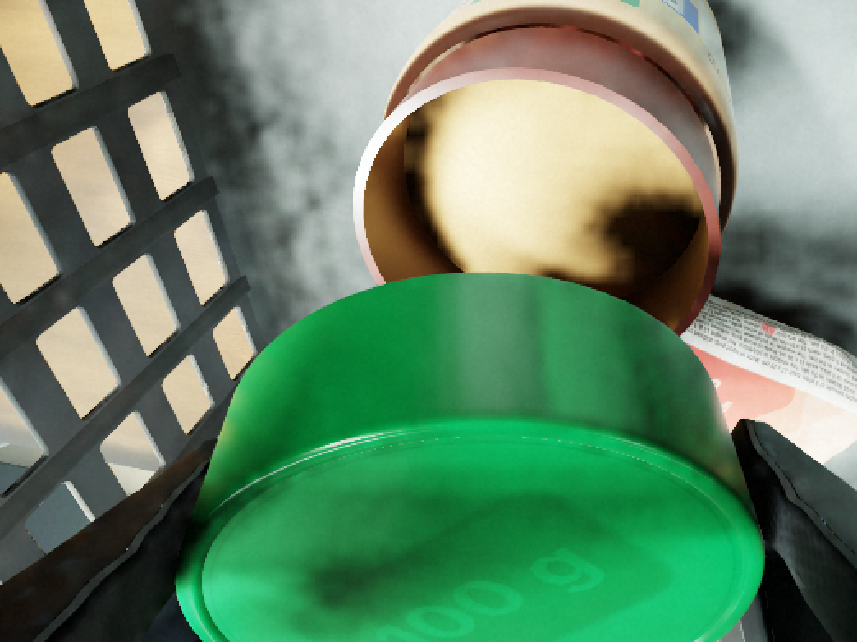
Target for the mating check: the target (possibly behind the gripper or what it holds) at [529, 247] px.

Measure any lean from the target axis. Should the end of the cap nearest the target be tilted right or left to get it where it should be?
right

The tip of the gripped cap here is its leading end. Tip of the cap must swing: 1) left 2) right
2

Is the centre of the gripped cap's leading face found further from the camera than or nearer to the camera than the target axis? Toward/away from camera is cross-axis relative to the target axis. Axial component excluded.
further

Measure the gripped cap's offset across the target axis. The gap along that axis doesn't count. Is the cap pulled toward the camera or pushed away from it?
pushed
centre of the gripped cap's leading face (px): (481, 459)
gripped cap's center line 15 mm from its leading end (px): (481, 562)
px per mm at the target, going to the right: 6.3
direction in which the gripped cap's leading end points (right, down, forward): [-0.07, -0.60, 0.80]
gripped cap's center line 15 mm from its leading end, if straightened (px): (451, 558)
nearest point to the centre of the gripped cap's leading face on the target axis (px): (485, 377)
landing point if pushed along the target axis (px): (522, 323)
